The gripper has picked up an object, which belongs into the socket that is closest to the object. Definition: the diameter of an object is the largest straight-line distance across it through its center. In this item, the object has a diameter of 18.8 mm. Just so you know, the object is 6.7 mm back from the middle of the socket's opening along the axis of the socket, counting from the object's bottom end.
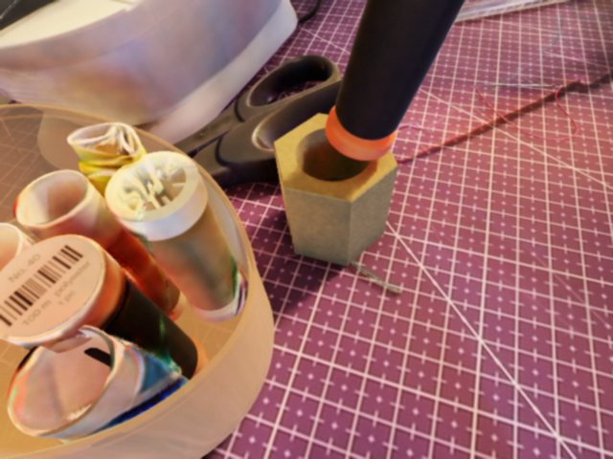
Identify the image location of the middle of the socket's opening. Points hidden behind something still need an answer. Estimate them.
(333, 152)

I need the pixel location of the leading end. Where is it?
(358, 135)

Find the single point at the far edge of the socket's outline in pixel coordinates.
(334, 127)

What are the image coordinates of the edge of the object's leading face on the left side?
(324, 128)

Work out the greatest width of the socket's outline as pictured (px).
77 px

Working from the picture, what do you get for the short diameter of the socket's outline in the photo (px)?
54 px

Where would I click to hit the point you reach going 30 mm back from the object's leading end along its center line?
(402, 27)

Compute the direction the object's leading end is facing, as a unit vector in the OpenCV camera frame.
[-0.18, 0.51, 0.84]

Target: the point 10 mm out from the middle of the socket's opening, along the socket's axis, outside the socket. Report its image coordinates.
(333, 125)

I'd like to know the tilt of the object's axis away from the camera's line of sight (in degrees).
49°

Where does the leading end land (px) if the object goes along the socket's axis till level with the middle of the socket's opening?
(356, 152)

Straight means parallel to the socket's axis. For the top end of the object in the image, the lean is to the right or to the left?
right

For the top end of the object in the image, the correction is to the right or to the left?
left

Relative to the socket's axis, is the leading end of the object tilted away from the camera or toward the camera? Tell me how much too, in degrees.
away, 2°

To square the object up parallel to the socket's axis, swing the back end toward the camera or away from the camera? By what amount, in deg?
away, 2°
